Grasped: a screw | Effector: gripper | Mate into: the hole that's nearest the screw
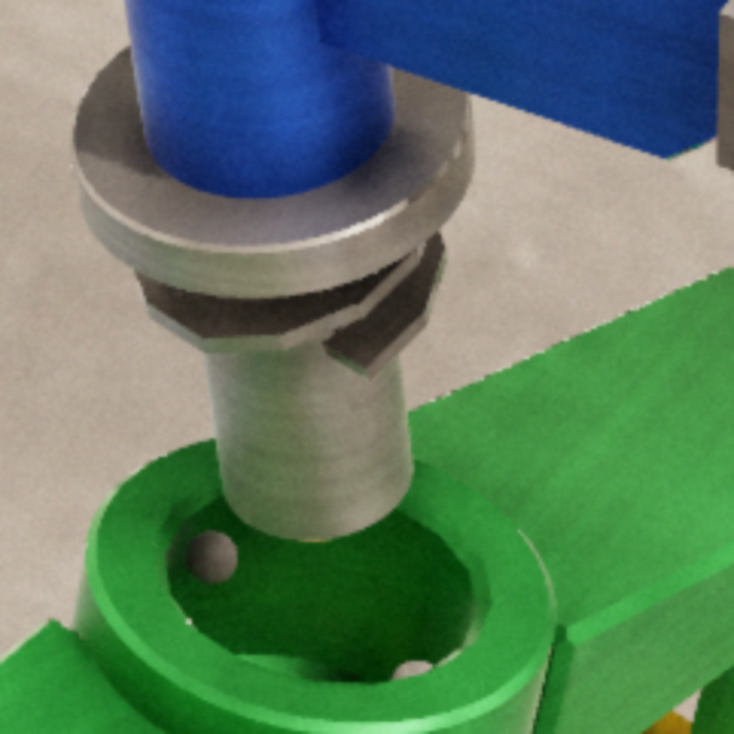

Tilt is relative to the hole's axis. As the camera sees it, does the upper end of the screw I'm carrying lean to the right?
No
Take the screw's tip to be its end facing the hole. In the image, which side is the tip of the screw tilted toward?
Right
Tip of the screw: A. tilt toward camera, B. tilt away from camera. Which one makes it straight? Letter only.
A
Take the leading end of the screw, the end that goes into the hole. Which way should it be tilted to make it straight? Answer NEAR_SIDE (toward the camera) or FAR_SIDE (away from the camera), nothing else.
NEAR_SIDE
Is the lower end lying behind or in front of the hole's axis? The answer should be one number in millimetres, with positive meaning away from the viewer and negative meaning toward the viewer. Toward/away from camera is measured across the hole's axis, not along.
2.9
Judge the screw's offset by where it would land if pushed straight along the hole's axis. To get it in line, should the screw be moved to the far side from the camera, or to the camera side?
To the camera side, 2.9 mm.
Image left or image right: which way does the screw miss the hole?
Image left
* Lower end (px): (320, 491)
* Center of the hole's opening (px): (323, 574)
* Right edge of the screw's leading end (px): (414, 494)
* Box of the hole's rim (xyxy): [166, 475, 479, 676]
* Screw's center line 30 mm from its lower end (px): (270, 122)
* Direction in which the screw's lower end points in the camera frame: [0.11, 0.73, 0.68]
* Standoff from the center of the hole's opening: 4.1 mm
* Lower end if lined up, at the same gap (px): (333, 523)
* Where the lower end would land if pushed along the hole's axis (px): (309, 543)
